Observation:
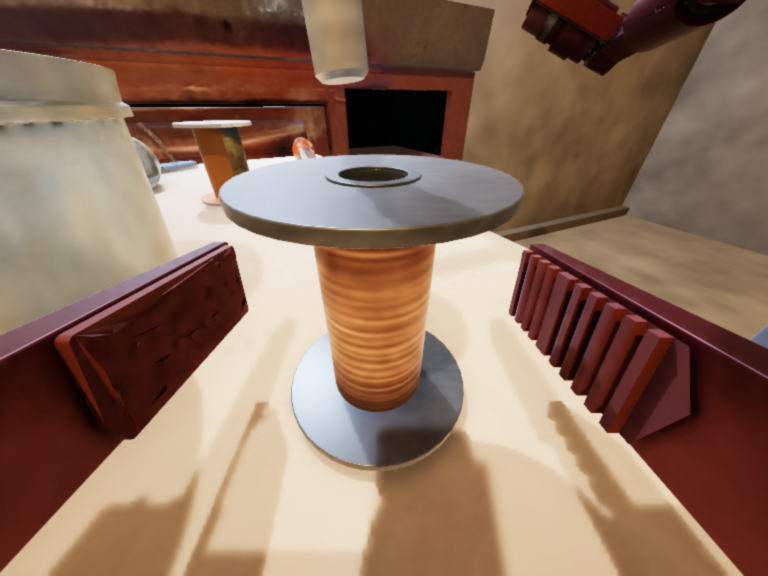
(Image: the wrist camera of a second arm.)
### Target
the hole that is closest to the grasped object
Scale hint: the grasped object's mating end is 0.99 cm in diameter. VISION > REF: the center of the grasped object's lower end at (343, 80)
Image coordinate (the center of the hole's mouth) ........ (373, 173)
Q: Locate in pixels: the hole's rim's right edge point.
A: (408, 172)
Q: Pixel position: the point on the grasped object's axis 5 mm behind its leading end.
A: (338, 45)
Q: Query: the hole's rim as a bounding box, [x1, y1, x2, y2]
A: [338, 166, 408, 181]
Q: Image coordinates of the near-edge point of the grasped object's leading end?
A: (341, 76)
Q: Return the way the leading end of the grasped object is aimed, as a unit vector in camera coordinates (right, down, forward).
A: [0.10, 0.85, 0.52]
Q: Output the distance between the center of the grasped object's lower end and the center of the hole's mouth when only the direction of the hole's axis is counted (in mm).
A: 15 mm
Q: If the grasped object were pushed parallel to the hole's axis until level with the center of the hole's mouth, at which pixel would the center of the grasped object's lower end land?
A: (348, 166)
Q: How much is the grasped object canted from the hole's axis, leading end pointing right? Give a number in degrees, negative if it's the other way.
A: 5
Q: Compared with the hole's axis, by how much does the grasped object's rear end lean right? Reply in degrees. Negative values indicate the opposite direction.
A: -5
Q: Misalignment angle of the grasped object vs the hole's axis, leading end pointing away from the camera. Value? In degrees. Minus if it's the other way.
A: -4
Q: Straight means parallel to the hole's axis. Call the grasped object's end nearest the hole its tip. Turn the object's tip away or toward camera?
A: away
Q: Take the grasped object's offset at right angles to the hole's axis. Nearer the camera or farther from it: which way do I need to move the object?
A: Nearer the camera.
